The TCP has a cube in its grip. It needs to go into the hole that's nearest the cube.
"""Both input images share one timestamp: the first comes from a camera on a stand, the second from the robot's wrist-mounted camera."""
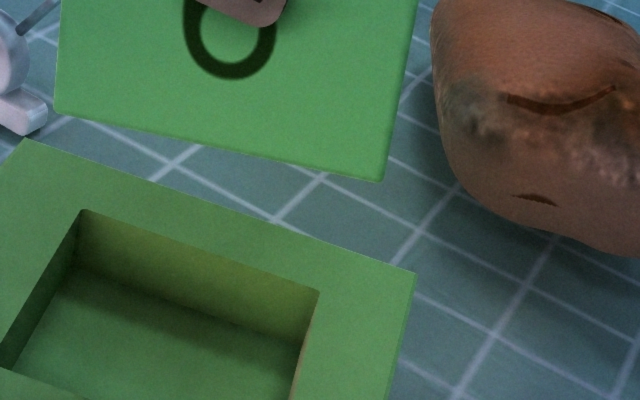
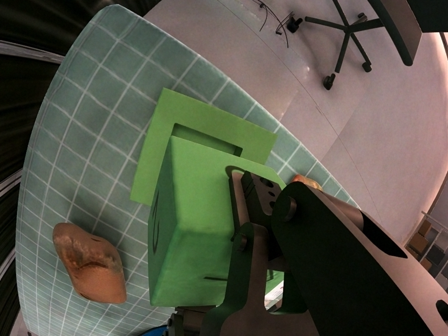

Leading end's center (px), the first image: (243, 101)
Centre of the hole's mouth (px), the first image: (170, 324)
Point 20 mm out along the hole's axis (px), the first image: (184, 270)
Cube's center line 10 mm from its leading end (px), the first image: (249, 60)
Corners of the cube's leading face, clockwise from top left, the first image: (36, 111), (134, 33), (414, 92), (381, 186)
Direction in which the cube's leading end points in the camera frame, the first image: [-0.16, 0.90, 0.39]
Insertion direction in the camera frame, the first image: [-0.26, 0.79, 0.56]
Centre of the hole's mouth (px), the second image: (199, 167)
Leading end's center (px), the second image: (208, 195)
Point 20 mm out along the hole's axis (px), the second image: (201, 174)
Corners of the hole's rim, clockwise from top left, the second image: (175, 122), (245, 149), (219, 205), (153, 186)
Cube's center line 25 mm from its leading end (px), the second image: (216, 223)
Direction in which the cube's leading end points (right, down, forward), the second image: [-0.26, -0.53, 0.81]
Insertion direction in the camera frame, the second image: [-0.21, -0.34, 0.92]
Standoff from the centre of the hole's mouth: 80.6 mm
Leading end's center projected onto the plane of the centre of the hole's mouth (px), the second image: (197, 159)
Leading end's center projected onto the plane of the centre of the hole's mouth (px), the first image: (177, 349)
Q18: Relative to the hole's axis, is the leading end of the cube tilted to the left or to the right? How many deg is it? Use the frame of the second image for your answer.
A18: 0.3° left
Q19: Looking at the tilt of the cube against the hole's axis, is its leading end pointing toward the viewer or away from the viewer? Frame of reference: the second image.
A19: Toward
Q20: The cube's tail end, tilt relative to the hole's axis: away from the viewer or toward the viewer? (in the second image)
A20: Away
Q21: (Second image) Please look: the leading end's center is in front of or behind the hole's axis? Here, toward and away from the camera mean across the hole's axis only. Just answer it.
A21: In front
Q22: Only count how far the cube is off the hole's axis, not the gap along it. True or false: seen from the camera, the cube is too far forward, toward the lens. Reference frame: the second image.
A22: True
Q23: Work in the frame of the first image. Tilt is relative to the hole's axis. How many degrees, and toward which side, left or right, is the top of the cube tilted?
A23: 6.1 degrees, left
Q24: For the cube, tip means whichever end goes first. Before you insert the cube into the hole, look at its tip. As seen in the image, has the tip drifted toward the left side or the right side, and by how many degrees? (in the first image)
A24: The right side, 6.1 degrees
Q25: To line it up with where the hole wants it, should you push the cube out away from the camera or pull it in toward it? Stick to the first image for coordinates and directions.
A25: Push out
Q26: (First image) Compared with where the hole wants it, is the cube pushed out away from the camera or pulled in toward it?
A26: Pulled in
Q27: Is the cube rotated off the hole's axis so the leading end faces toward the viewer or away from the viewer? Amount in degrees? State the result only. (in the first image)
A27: 11.3° toward
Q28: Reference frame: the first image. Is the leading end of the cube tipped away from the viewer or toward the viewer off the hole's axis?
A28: Toward
